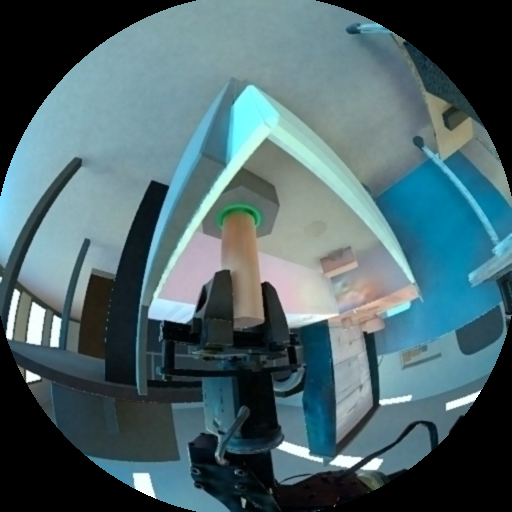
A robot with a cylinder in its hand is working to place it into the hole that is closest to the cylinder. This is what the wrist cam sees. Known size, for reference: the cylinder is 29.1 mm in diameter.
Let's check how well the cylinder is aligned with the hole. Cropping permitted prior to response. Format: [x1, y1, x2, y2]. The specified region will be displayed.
[130, 160, 310, 340]
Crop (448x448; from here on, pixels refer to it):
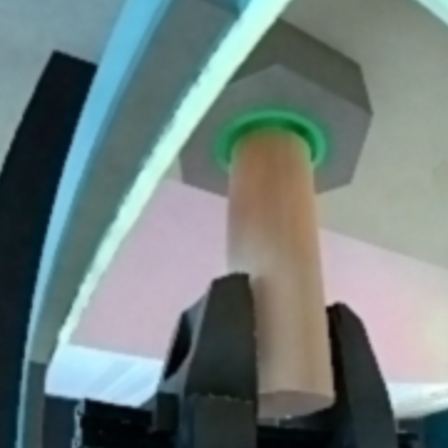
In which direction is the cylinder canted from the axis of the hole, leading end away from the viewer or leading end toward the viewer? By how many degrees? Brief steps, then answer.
If it were straight, the cylinder would be seen about 49° from end-on
It's seen about 45° from end-on
Its back end leans 49 - 45 = 4° toward the viewer, so its leading end points away from the viewer
So: away, 4°
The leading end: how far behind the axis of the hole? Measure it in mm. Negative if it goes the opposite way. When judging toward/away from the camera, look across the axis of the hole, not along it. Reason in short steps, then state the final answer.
Leading end at (270, 157), hole at (270, 151)
Gap along the axis ≈ 3.4 mm
Pushed straight in, it lands at (270, 150)
Its miss has a component of 0.6 px toward the viewer
Scale that way ≈ 1.81 px/mm
Offset = 0.6 / 1.81 = 0.3 mm
So: -0.3
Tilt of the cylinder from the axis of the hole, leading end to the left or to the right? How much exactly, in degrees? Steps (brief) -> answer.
Leading end at (270, 157)
50 mm back along its center line: (273, 276)
If it were straight, that would be at (277, 282)
The difference has a component of 3.5 px to the left
At about 3.32 px/mm, that's 3.5 / 3.32 = 1.1 mm
Its back end leans asin(1.1 / 50) = 1° that way, so its leading end points to the right
So: right, 1°
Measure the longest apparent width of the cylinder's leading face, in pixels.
80 px
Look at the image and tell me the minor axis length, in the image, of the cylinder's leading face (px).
57 px
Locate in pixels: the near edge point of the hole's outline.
(269, 117)
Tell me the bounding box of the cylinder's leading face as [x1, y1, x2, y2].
[231, 127, 310, 183]
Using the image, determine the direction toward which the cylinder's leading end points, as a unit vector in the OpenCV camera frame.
[-0.07, -0.82, 0.57]
